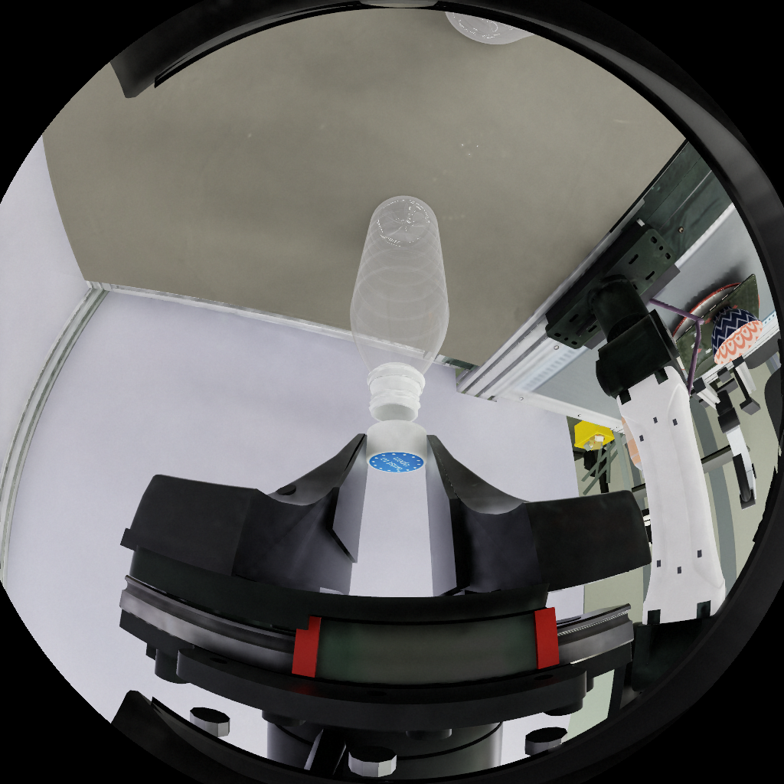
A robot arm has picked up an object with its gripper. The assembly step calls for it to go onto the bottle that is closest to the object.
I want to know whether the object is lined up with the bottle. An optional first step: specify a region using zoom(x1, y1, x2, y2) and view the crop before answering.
zoom(360, 360, 460, 460)
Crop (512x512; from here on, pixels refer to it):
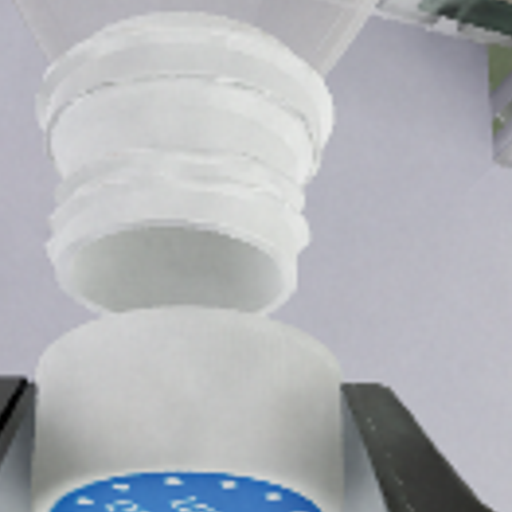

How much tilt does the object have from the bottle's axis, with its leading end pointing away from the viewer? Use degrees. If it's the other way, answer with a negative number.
4.6

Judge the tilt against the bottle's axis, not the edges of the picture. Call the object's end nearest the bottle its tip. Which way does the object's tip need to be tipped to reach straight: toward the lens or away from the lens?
Toward the lens, by 4.6°.

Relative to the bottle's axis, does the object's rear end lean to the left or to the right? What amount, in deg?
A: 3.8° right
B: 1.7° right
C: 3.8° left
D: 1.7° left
B

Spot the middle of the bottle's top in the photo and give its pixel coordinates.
(175, 280)

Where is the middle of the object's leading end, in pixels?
(189, 382)

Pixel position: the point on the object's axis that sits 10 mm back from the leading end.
(187, 474)

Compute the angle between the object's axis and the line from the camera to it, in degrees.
62.7

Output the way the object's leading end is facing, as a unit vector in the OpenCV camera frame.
[0.03, -0.81, 0.58]

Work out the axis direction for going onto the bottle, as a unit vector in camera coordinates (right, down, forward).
[0.06, -0.86, 0.51]

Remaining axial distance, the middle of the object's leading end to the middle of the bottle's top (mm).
11.1 mm

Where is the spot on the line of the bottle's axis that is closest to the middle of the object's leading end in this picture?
(169, 380)

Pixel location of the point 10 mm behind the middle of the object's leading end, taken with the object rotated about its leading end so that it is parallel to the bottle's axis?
(184, 477)

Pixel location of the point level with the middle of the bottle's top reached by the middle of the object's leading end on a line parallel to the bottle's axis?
(194, 282)
